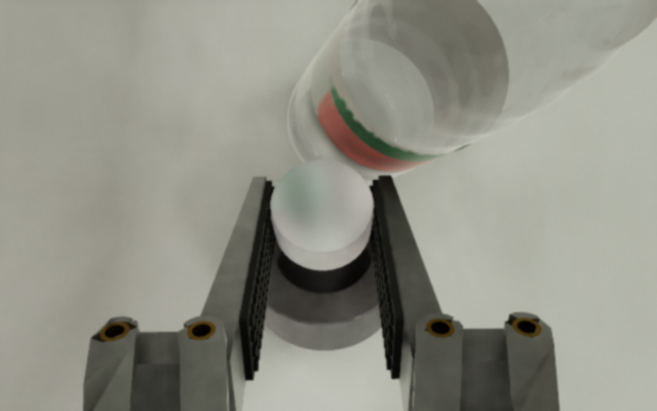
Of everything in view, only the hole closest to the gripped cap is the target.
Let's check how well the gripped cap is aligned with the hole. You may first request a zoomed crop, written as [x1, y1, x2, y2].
[230, 160, 420, 350]
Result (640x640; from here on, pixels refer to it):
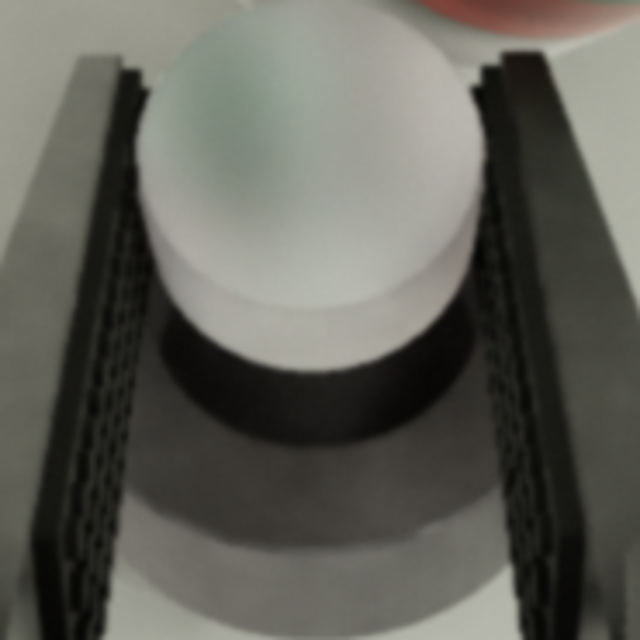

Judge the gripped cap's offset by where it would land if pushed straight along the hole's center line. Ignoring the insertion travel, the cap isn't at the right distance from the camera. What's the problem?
It's too close to the camera.

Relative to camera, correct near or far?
Far

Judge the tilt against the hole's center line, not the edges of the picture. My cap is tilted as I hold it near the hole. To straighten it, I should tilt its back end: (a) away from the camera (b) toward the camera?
a

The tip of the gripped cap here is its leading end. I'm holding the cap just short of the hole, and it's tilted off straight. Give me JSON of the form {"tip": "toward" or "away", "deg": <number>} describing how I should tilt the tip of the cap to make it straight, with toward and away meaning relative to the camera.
{"tip": "toward", "deg": 12}
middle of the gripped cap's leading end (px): (312,222)
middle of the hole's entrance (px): (316,299)
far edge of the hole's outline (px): (310,165)
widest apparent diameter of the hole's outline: 331 px
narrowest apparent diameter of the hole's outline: 280 px
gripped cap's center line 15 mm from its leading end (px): (310,162)
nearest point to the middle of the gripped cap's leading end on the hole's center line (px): (312,207)
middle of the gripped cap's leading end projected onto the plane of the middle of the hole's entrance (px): (316,314)
